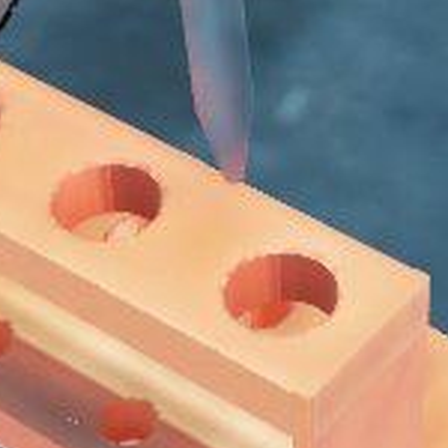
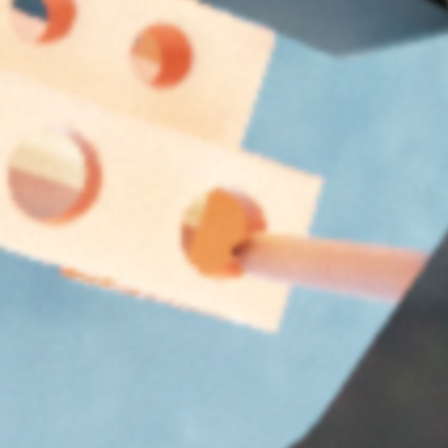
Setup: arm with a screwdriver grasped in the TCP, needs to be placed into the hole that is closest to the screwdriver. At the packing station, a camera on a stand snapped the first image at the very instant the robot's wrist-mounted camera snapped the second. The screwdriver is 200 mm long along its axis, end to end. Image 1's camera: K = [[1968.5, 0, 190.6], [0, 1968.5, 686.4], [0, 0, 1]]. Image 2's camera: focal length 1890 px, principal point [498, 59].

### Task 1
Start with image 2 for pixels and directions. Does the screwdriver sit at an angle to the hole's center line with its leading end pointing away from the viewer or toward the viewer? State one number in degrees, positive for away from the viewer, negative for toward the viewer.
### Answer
4

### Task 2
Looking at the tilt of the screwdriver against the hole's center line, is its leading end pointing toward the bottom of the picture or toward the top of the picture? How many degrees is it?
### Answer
0°

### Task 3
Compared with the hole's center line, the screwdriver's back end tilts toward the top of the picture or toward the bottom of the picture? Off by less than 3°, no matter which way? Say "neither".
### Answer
neither

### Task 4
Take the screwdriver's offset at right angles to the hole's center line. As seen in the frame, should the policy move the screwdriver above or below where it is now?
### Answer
Above
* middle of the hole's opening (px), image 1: [281, 291]
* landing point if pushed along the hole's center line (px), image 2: [195, 244]

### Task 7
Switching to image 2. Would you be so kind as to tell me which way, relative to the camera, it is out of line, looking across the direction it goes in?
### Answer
Toward the camera

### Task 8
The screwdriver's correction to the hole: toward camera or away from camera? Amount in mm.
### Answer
Away from camera, 3.8 mm.
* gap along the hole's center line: 1.65 cm
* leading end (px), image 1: [233, 177]
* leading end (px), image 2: [239, 252]
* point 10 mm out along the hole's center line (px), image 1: [278, 223]
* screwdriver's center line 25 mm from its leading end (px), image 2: [304, 262]
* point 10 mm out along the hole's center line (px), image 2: [251, 236]
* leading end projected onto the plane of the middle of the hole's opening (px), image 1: [240, 293]
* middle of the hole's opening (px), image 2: [224, 232]
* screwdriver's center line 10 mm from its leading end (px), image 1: [223, 97]

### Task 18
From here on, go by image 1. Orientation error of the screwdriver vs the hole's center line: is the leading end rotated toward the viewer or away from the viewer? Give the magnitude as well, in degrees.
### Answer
toward, 2°

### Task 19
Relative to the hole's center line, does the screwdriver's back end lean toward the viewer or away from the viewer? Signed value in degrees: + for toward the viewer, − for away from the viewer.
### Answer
-2

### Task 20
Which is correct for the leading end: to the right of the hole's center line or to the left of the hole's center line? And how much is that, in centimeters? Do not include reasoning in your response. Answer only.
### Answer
left, 0.44 cm

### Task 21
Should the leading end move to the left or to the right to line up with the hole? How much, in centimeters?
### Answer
right, 0.44 cm
